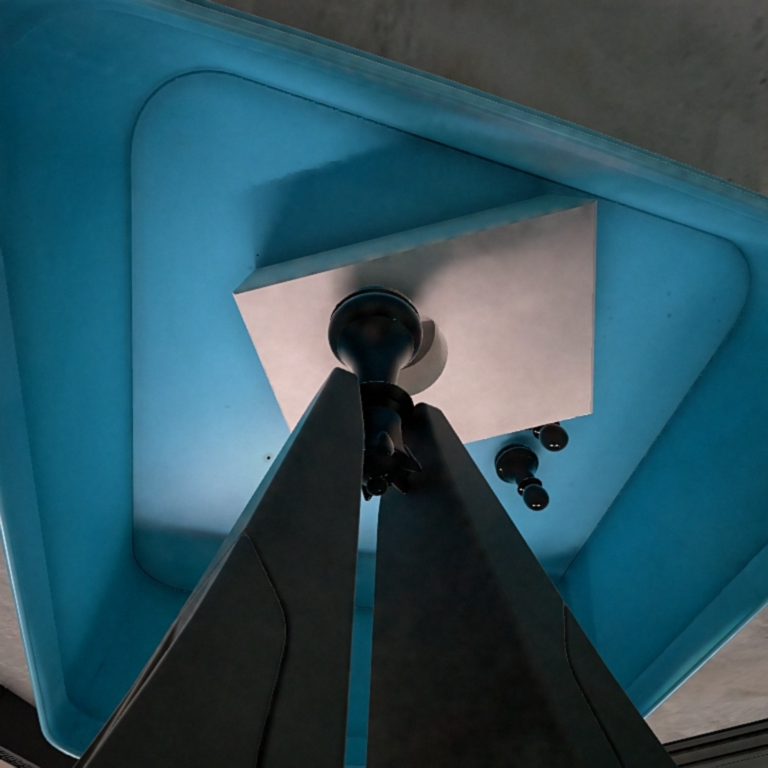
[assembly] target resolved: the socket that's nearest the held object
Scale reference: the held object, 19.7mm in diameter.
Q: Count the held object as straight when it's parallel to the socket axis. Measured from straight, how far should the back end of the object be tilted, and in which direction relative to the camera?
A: 16°, toward the camera
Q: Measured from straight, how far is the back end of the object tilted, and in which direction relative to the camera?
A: 16°, away from the camera
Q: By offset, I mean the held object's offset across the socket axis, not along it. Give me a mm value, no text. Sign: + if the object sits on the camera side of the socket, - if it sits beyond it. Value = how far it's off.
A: 12.8
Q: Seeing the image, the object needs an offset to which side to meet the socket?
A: The right
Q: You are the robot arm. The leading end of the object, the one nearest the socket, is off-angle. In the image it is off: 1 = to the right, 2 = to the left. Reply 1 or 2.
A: 1
